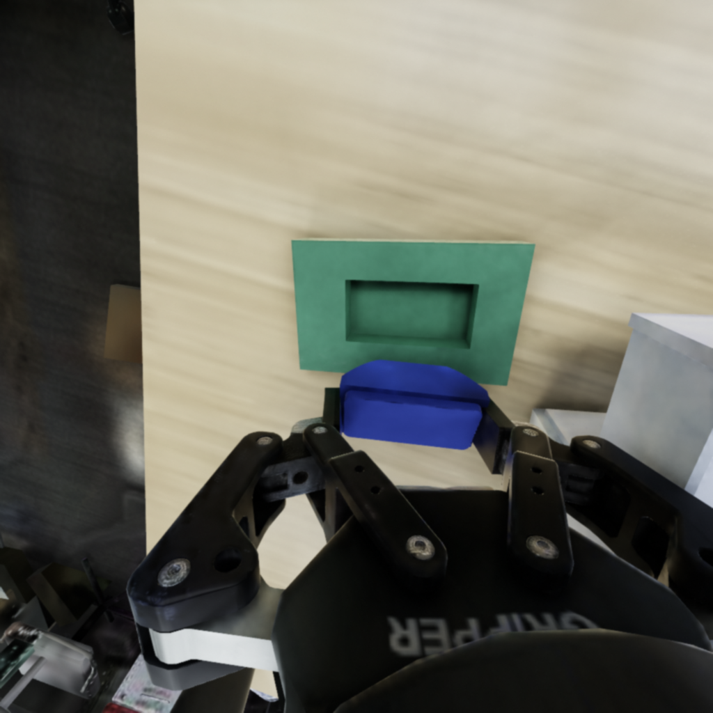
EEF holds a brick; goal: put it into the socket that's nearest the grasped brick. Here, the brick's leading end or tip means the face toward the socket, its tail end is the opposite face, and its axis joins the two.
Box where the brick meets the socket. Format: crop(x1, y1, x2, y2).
crop(330, 230, 620, 520)
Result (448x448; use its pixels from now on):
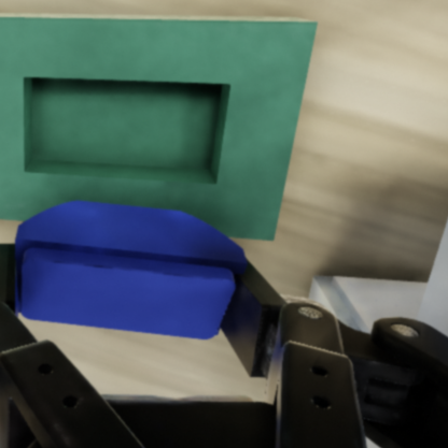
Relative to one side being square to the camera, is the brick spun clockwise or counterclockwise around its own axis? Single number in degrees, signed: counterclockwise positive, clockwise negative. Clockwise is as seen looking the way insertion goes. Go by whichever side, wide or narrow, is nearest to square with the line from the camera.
-9.2
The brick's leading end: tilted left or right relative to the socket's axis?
Left
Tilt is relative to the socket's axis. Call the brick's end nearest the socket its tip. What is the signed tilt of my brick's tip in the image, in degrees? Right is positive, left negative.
-3.8°
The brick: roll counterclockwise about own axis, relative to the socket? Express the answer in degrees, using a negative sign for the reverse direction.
-4.6
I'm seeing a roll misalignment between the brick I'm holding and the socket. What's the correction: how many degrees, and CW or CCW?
4.6° CCW
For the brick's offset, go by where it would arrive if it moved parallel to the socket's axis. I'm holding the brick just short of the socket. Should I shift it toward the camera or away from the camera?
I should shift it toward the camera.
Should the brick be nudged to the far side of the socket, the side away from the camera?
No
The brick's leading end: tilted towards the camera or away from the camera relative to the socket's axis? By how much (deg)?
Towards, 15.7°
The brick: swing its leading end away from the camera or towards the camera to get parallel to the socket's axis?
Away
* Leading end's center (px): [120, 243]
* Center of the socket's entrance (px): [120, 130]
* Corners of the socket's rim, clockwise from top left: [23, 76], [231, 83], [216, 184], [24, 172]
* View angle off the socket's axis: 15.1°
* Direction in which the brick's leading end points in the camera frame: [0.10, -0.62, 0.78]
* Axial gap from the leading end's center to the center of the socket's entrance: 14.9 mm
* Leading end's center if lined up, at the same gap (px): [119, 143]
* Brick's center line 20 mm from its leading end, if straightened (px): [118, 275]
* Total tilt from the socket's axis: 16.2°
